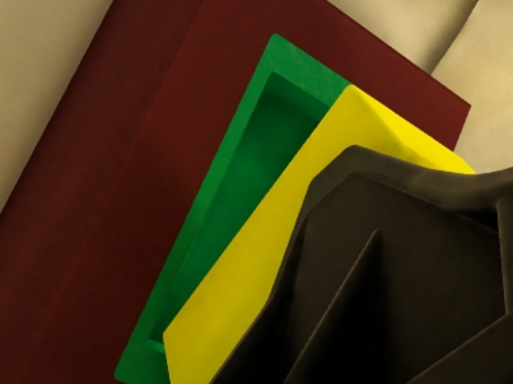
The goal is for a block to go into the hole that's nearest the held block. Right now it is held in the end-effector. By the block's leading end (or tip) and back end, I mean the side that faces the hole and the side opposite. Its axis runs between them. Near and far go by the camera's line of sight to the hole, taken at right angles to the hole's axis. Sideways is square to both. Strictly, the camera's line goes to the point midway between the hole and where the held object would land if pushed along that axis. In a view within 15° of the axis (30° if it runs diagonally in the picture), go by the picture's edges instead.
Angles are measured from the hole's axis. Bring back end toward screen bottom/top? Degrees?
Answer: Toward screen top, 21°

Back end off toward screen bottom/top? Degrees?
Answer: Toward screen bottom, 21°

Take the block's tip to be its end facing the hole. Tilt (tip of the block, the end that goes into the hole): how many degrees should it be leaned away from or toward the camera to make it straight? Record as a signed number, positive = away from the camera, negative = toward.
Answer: -17°

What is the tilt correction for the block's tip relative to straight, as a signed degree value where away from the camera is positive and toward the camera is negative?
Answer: -17°

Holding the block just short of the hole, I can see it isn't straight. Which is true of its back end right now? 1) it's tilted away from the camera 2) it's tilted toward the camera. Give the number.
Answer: 2

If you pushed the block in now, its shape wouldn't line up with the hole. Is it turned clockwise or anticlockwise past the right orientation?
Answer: It's turned clockwise past it.

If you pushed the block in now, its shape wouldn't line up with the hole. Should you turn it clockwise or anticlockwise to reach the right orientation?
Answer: Turn it anticlockwise.

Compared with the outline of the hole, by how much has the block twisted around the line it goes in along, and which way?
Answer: Clockwise, 2°.

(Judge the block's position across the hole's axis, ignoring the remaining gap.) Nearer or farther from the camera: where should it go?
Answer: farther
